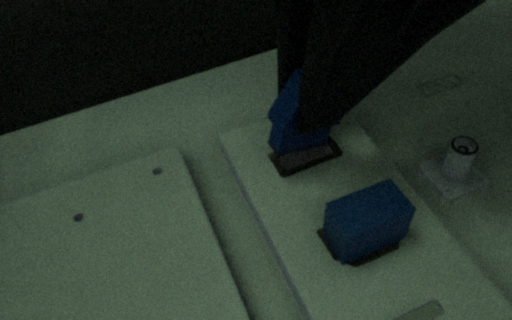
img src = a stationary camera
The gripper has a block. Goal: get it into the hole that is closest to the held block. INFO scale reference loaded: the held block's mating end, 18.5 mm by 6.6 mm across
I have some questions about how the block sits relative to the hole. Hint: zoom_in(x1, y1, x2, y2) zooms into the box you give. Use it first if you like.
zoom_in(240, 100, 370, 230)
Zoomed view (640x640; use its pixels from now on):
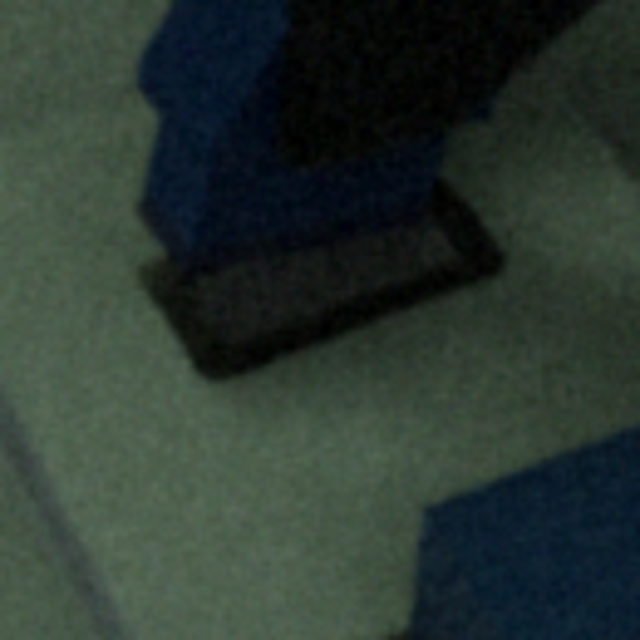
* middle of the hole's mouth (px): (323, 267)
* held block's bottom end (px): (281, 218)
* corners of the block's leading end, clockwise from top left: (136, 212), (370, 166), (422, 225), (184, 276)
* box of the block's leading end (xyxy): [136, 166, 422, 276]
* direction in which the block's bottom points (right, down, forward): [-0.16, 0.75, 0.65]
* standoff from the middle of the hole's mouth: 13.3 mm
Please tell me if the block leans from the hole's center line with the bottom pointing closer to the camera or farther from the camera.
closer
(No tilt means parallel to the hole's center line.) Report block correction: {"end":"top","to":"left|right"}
{"end":"top","to":"left"}
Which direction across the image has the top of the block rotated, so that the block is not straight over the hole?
Right
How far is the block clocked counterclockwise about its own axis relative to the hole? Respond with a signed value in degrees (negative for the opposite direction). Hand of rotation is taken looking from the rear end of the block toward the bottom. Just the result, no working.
4
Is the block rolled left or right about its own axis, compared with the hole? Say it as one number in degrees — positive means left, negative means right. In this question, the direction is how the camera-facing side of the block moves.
-4
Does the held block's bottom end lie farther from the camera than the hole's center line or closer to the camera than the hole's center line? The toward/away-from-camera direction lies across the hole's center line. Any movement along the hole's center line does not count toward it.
closer
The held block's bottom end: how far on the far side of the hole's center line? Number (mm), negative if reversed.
-7.4
